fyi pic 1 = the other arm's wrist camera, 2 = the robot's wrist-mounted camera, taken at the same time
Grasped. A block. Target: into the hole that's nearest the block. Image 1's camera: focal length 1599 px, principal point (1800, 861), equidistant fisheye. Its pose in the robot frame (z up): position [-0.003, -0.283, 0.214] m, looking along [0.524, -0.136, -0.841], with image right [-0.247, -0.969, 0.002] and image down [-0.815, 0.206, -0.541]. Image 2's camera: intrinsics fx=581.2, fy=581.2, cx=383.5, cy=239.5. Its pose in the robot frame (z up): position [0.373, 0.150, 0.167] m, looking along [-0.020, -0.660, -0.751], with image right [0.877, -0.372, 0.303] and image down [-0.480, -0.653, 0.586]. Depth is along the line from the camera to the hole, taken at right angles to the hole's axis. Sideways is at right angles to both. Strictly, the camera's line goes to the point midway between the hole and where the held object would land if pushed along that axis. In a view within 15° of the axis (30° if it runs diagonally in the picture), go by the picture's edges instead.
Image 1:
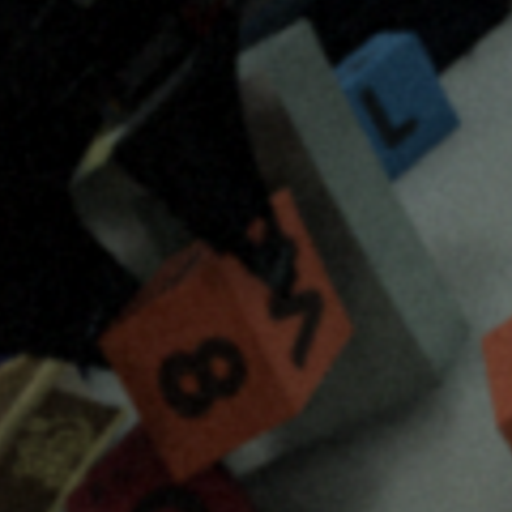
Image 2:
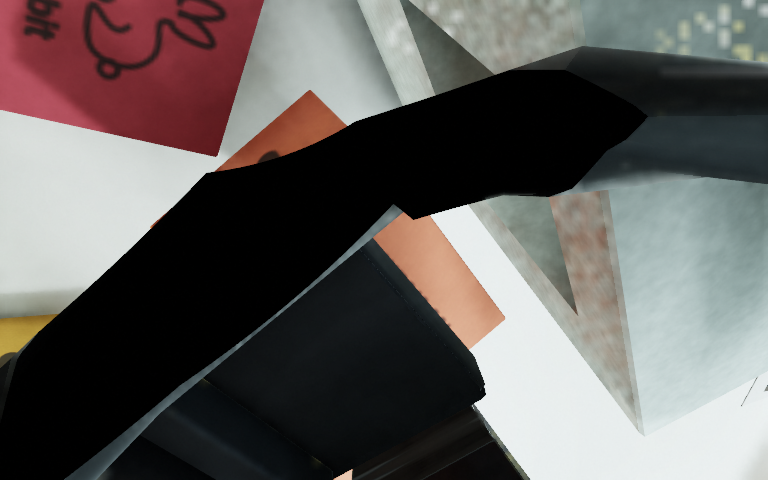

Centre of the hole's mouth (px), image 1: (219, 236)
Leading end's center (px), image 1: (259, 294)
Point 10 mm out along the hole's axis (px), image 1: (205, 256)
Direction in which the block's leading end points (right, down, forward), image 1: [-0.39, -0.69, 0.61]
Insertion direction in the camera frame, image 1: [-0.25, -0.82, 0.52]
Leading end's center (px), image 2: (407, 202)
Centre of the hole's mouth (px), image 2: (485, 150)
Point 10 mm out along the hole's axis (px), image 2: (438, 176)
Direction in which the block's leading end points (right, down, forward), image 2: [0.76, -0.65, -0.01]
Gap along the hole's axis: 16.4 mm
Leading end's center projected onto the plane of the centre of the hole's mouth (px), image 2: (470, 167)
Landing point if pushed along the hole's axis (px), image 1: (281, 261)
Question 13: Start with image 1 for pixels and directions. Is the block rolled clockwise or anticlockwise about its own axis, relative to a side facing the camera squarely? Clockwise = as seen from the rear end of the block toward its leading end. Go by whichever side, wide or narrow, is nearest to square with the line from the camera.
Clockwise
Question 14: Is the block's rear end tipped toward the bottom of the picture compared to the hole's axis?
No
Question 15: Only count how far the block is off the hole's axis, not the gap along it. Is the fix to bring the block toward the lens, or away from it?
Away from the lens, 8.6 mm.
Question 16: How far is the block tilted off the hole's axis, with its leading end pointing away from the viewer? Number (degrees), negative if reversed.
+11
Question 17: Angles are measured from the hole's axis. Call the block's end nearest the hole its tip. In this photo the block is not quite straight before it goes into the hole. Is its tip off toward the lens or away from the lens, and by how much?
Away from the lens, 11°
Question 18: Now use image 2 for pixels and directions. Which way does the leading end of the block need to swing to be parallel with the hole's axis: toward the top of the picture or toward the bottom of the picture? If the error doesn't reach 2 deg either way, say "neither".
Down
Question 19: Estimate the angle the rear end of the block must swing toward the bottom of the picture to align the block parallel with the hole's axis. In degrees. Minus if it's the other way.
-12
